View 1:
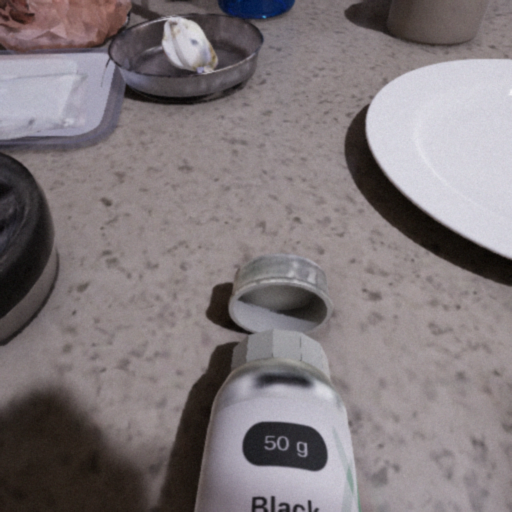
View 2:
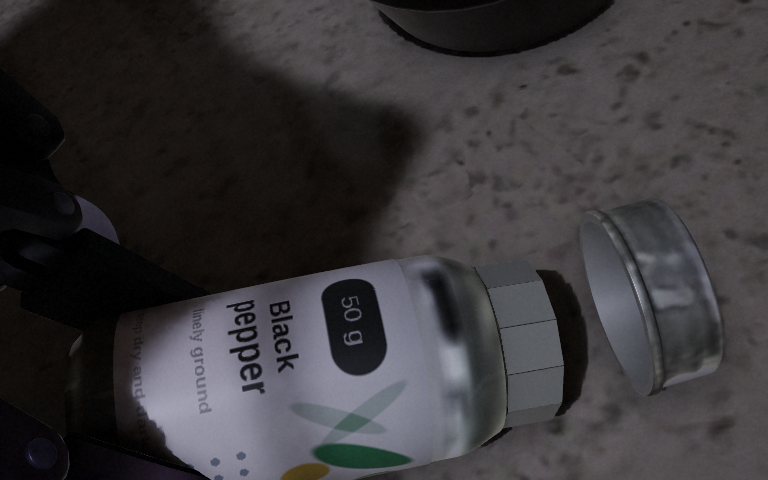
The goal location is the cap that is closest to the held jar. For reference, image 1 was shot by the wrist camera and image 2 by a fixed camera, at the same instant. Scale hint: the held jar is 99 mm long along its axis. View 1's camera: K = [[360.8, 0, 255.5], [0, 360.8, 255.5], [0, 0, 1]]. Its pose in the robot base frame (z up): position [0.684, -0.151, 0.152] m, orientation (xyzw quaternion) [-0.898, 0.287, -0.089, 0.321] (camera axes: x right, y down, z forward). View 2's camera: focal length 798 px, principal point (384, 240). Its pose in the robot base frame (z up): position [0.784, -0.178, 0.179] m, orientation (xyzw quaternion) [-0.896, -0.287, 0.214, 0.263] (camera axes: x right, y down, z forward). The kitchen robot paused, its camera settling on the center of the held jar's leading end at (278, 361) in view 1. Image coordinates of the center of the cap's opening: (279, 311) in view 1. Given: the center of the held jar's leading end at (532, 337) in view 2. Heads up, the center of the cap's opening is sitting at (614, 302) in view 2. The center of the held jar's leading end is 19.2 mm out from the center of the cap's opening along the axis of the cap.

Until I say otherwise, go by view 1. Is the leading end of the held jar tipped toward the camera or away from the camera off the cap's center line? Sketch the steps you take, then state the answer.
If it were straight, the held jar would be seen about 64° from end-on
It's seen about 53° from end-on
Its back end leans 64 - 53 = 11° toward the camera, so its leading end points away from the camera
Answer: Away
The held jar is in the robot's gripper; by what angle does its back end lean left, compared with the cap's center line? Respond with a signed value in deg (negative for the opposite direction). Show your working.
Leading end at (278, 361)
30 mm back along its center line: (278, 440)
If it were straight, that would be at (279, 447)
The difference has a component of 0.4 px left
At about 3.1 px/mm, that's 0.4 / 3.1 = 0.1 mm
Its back end leans asin(0.1 / 30) = 0° that way
Answer: 0
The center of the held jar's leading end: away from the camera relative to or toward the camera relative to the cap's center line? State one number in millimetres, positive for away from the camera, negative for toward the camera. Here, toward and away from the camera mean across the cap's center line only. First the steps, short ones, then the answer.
View 1: leading end at (278, 361), cap at (279, 311)
View 2: leading end at (532, 337), cap at (614, 302)
Let g be the gap along the axis, d the offset away from view 1's camera, and s the offset to the right in view 1
s ≈ -0.4 mm
In view 1 it looks 18.9 mm out along the axis: 0.84 g + 0.55 d = 18.9
In view 2 it looks 2.4 mm across the axis (down is positive): 0.53 d + 0.85 s = 2.4
Solving: g = 19.1 mm, d = 5.2 mm
Answer: 5.2
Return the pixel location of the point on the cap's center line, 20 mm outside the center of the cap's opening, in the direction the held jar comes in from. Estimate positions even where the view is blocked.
(280, 357)
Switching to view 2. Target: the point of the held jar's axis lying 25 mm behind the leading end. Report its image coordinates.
(425, 355)
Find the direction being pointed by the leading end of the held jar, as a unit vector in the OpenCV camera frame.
[0.98, -0.14, 0.14]
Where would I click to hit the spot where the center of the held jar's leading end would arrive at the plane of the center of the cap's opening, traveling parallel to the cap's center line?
(613, 314)
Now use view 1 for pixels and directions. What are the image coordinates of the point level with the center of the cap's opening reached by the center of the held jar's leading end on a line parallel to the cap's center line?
(278, 318)
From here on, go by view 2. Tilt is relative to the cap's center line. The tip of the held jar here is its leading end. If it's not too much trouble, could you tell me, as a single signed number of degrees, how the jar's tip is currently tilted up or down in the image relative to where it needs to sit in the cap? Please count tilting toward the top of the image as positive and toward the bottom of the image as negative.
-6°
